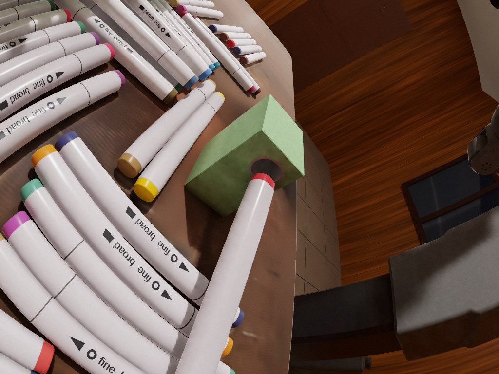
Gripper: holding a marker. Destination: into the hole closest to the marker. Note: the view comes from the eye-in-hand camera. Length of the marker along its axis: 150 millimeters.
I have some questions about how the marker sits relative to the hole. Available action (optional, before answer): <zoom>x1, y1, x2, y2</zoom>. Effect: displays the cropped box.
<zoom>200, 140, 350, 290</zoom>
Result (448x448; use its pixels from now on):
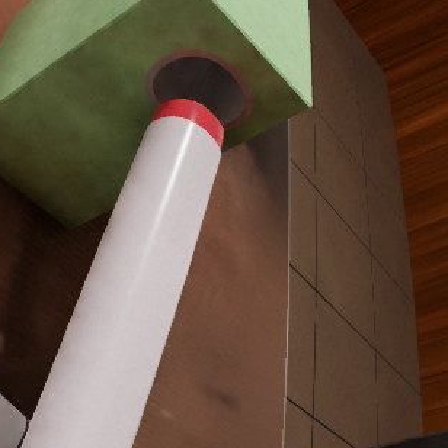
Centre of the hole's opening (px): (198, 94)
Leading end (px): (191, 121)
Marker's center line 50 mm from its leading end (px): (111, 352)
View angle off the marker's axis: 52 degrees
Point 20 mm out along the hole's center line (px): (187, 164)
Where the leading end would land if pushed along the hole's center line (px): (194, 99)
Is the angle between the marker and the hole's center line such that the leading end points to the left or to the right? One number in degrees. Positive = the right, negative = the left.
7
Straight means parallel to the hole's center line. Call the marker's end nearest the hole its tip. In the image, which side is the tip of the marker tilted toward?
Right
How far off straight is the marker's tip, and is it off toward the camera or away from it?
10°, toward the camera
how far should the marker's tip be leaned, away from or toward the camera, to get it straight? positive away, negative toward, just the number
+10°
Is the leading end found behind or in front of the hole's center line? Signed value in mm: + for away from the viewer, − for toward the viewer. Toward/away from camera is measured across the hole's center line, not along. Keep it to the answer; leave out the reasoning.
1
